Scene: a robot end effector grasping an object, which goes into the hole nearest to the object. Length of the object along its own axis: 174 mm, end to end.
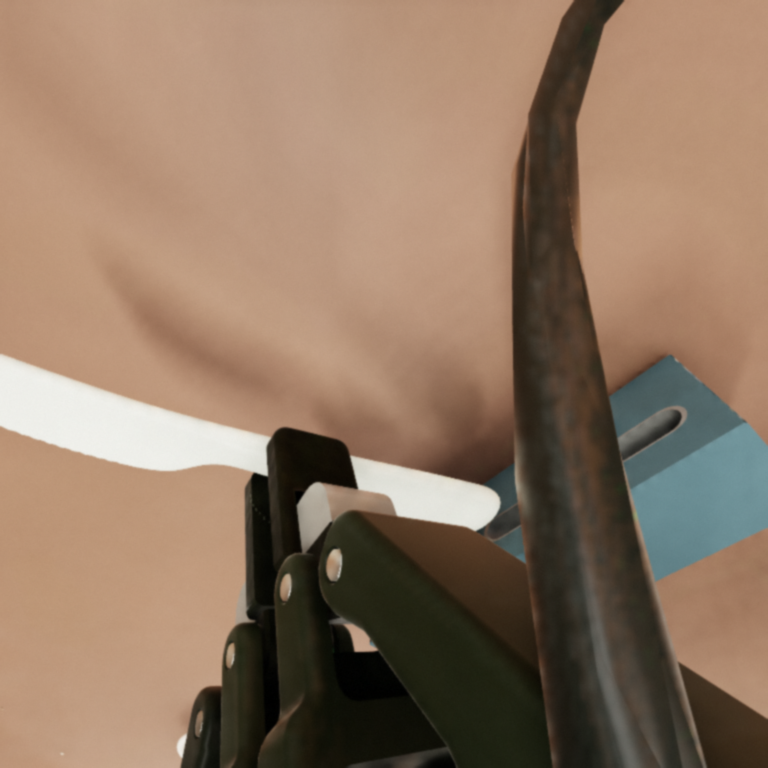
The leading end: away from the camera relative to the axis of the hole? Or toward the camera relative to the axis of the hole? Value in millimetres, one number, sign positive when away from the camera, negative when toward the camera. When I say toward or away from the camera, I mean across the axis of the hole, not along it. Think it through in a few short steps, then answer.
Leading end at [489, 517], hole at [514, 516]
Gap along the axis ≈ 8.2 mm
Pushed straight in, it lands at [504, 528]
Its miss has a component of 1.4 px away from the camera
Scale that way ≈ 1.98 px/mm
Offset = 1.4 / 1.98 = 0.7 mm
Answer: +0.7
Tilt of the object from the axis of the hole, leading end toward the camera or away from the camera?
Away
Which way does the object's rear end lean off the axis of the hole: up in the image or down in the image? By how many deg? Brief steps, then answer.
Leading end at [489, 517]
50 mm back along its center line: [370, 484]
If it were straight, that would be at [385, 438]
The difference has a component of 43.9 px down in the image
At about 3.25 px/mm, that's 43.9 / 3.25 = 13.5 mm
Its rear end leans asin(13.5 / 50) = 16° that way, so its leading end points up in the image
Answer: 16 deg down
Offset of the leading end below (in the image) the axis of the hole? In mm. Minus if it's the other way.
+5.5
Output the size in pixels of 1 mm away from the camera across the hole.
2.0
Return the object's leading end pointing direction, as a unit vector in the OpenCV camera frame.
[0.83, 0.33, 0.45]
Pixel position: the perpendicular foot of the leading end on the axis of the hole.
[499, 505]
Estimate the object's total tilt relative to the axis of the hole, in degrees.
17
